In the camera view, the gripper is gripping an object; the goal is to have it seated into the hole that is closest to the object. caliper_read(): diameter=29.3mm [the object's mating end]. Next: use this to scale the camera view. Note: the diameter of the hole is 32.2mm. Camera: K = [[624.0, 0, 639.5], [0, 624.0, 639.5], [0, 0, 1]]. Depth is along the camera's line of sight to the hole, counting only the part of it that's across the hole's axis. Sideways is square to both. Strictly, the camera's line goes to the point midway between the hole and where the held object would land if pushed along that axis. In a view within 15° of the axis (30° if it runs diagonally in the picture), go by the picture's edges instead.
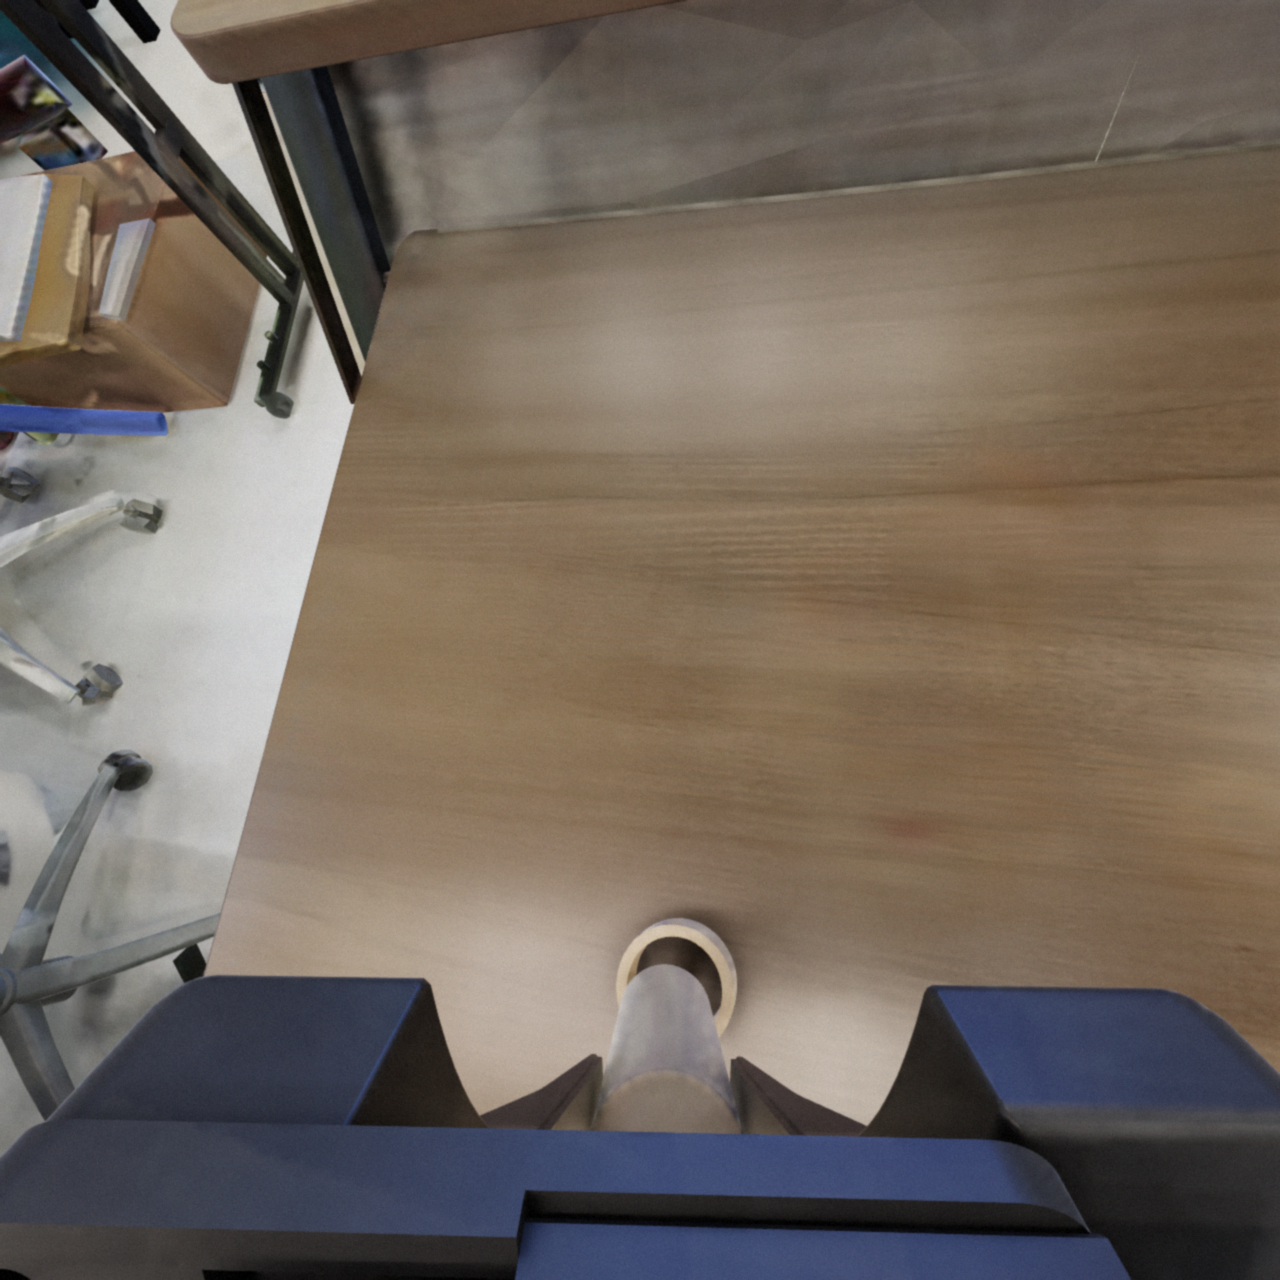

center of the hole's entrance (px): (673, 988)
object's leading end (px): (665, 1014)
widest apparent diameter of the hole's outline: 107 px
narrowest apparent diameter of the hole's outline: 93 px
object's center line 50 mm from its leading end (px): (666, 1077)
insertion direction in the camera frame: [0.21, 0.27, 0.94]
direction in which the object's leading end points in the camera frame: [0.03, 0.27, 0.96]
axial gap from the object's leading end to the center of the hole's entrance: 13 mm
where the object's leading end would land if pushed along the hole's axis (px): (671, 1003)
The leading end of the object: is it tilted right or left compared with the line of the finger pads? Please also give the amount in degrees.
0.0°
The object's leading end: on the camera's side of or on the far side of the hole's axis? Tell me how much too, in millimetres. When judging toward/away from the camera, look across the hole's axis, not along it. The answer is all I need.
far side, 4 mm
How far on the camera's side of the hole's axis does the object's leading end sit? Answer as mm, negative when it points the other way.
-4
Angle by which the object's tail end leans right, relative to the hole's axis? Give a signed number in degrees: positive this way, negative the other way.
8.7
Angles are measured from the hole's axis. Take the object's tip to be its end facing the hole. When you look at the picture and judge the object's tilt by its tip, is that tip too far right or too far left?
The tip is too far left.
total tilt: 10.4°
